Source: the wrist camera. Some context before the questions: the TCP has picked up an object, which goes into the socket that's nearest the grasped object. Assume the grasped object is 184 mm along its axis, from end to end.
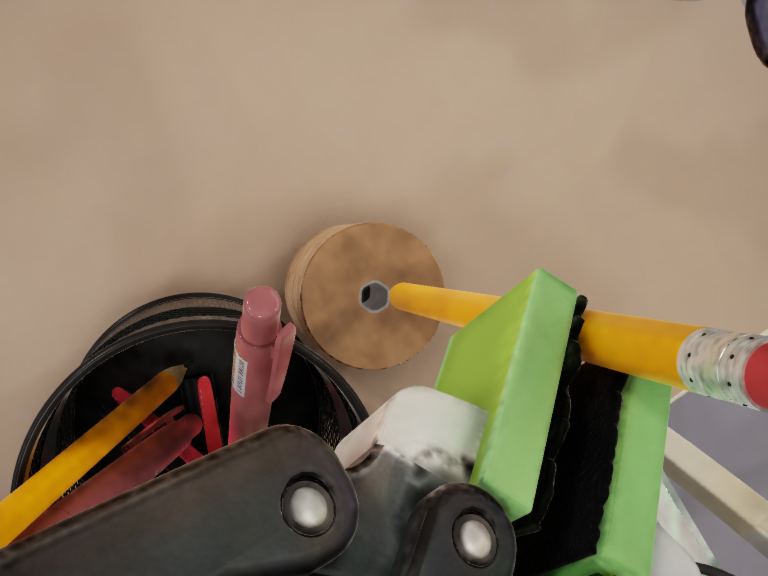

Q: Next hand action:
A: Move the object 3.7 mm to the left and 1.1 mm toward the bottom of the picture. Then guide it straight in.
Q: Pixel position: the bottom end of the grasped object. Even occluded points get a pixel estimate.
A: (388, 293)
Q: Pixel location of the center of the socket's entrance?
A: (374, 296)
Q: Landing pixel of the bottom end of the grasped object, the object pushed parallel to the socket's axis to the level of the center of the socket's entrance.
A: (386, 292)
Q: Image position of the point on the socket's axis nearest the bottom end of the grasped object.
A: (375, 297)
